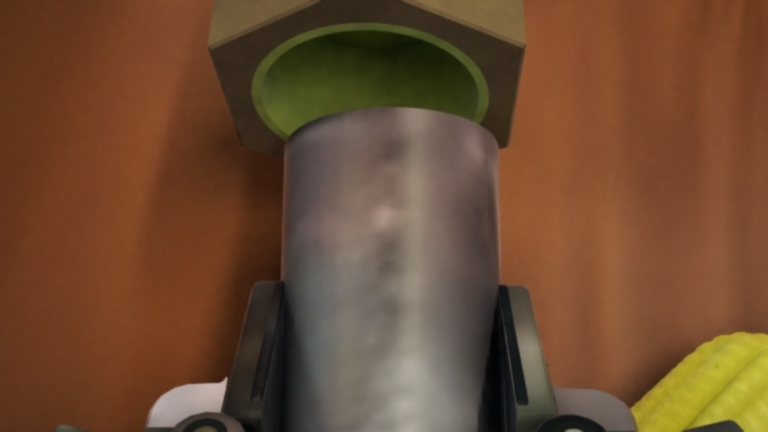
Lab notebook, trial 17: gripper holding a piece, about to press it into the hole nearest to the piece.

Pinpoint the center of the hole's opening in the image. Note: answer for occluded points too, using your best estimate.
(370, 102)
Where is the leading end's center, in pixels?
(391, 152)
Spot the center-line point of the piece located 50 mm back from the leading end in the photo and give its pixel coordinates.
(390, 392)
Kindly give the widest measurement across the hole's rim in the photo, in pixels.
217 px
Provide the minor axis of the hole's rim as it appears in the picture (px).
129 px
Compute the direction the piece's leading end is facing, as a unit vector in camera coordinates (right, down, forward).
[0.01, -0.95, 0.31]
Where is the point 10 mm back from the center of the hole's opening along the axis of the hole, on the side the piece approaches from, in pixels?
(368, 141)
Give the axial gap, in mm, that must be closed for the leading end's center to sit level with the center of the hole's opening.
10.4 mm
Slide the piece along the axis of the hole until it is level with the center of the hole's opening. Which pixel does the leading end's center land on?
(392, 112)
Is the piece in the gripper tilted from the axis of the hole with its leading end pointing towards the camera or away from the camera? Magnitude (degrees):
Towards, 10°
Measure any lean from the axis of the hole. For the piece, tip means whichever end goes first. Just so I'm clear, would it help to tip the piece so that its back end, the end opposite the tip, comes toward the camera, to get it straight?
Yes
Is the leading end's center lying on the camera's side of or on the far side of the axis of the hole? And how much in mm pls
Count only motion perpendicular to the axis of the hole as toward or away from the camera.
Far side, 3.4 mm
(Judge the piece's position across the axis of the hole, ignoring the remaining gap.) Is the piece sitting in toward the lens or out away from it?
out
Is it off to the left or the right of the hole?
right
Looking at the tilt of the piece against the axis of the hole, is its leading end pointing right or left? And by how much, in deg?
Left, 1°
